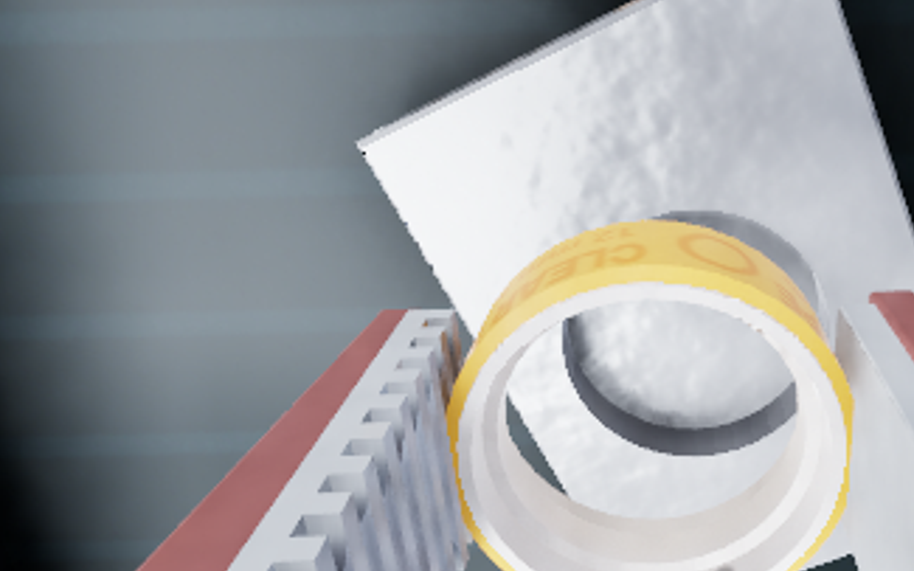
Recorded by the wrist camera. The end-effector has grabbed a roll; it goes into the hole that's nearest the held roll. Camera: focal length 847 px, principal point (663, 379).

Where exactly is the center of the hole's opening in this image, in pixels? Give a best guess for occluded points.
(695, 341)
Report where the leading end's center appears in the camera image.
(651, 392)
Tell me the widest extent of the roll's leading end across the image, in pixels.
357
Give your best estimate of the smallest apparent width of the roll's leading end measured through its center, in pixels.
318
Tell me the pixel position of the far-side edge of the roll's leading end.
(662, 537)
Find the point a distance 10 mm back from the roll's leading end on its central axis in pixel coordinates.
(652, 445)
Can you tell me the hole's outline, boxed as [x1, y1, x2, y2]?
[561, 210, 828, 456]
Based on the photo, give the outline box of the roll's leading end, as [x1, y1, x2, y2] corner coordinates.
[472, 218, 828, 537]
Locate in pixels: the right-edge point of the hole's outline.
(829, 333)
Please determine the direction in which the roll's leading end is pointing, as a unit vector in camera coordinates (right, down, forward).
[-0.02, -0.44, 0.90]
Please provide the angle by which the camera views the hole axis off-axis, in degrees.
24
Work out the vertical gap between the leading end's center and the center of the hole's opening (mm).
30.7
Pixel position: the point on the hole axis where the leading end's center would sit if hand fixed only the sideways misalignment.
(708, 464)
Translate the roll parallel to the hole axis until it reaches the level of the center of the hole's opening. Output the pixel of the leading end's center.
(652, 284)
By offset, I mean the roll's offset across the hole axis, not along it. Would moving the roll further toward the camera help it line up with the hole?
No
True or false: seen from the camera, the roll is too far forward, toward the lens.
True
